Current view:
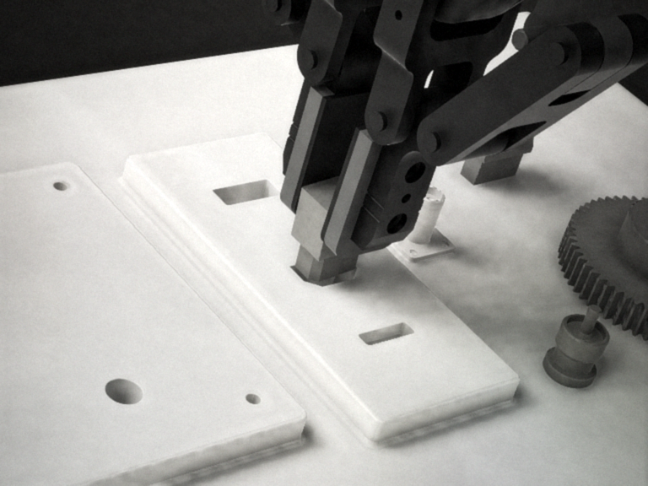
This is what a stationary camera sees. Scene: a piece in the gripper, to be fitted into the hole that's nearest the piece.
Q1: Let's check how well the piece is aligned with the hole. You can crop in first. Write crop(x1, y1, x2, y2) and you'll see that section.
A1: crop(260, 200, 400, 340)
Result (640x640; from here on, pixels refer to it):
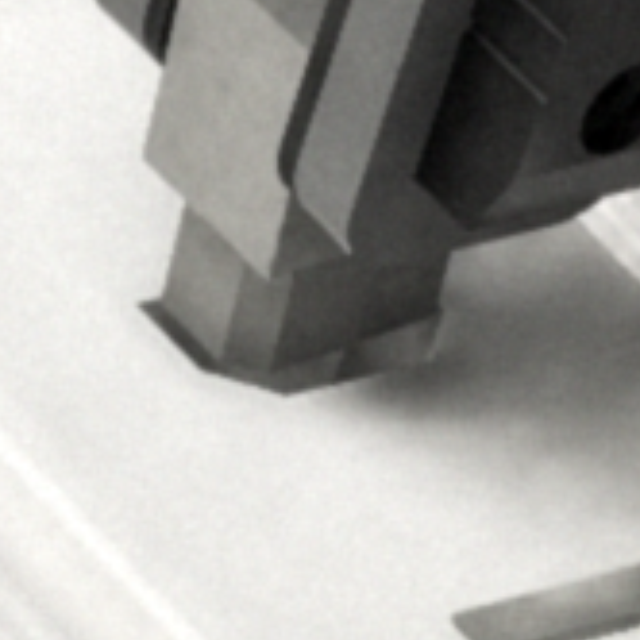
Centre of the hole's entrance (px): [309, 323]
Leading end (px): [310, 304]
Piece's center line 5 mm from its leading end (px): [327, 238]
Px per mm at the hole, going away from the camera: 9.5
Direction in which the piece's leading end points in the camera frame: [-0.19, 0.77, 0.61]
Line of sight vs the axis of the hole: 56°
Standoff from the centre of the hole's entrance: 1.2 mm
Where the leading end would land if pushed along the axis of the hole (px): [305, 320]
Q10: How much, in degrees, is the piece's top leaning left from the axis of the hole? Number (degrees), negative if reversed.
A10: 3
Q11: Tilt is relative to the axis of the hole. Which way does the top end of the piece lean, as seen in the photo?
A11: Left
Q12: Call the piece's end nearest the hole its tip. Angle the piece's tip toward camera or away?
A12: toward
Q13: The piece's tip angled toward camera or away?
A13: away
